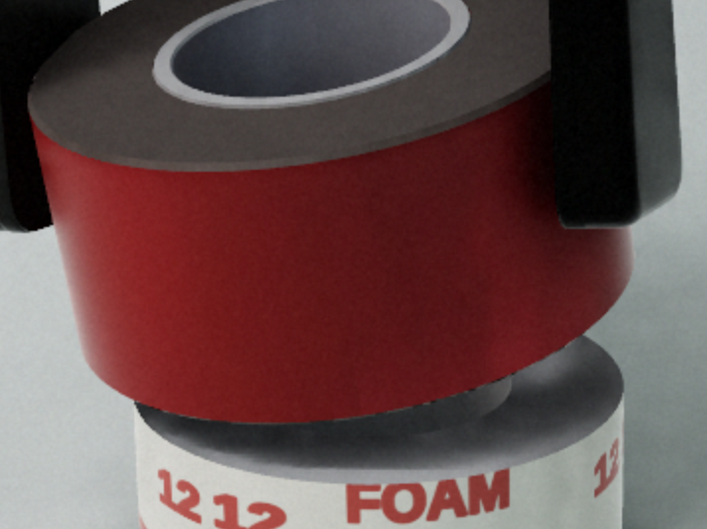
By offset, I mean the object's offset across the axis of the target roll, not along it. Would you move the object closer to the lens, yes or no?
Yes
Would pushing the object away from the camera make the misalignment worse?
Yes
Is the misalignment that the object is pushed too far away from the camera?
Yes
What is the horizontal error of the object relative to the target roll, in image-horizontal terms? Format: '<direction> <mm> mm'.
left 2.2 mm
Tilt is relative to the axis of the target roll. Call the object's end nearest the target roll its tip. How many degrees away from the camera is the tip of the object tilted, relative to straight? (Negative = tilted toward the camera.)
4.1°
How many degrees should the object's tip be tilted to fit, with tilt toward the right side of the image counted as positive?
-8.1°
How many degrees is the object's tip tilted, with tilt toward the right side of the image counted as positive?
8.1°
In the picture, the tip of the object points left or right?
right
